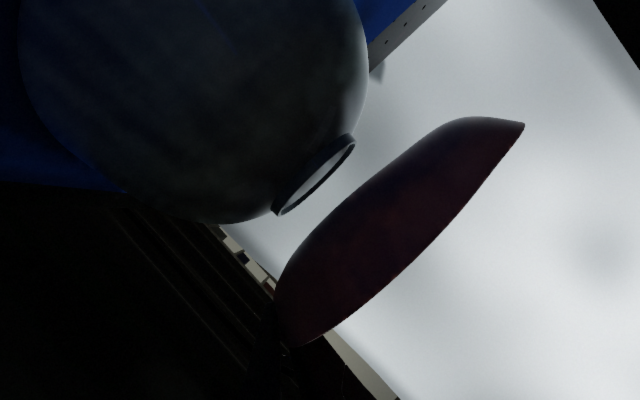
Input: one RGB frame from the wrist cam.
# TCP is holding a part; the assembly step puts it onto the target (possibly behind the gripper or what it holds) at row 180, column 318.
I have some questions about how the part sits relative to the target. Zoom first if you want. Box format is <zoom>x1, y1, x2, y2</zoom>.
<zoom>260, 100, 540, 380</zoom>
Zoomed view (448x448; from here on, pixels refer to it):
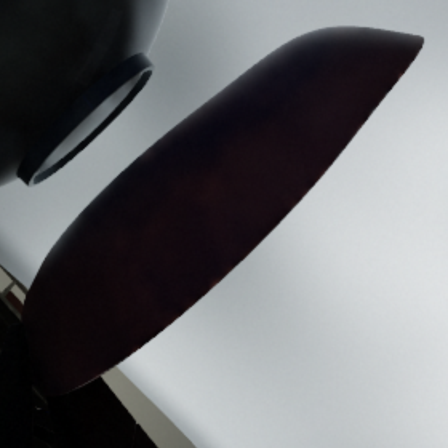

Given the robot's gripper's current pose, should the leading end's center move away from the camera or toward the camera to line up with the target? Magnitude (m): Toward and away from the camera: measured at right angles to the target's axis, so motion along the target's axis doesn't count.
Can't tell exactly from this view: probably between 0.0180 m toward and 0.0010 m away. I'd look again from closer, or from another side.

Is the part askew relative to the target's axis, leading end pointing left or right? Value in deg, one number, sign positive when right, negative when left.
0

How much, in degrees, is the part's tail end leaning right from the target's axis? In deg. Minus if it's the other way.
0

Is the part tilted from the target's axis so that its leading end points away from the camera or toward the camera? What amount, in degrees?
9 deg away

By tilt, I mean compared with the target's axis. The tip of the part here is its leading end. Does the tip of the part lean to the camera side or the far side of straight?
It leans to the far side, by 9°.

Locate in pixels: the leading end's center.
(148, 173)

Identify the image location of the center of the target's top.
(93, 129)

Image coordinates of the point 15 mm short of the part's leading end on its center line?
(179, 205)

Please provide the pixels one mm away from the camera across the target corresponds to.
0.4

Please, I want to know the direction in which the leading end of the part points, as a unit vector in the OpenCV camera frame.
[-0.66, -0.72, 0.21]

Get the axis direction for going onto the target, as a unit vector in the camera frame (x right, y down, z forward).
[-0.69, -0.73, 0.05]

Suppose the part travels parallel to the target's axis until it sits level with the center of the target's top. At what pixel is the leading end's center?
(101, 123)

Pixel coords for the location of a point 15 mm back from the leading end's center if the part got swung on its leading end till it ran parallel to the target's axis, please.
(179, 205)
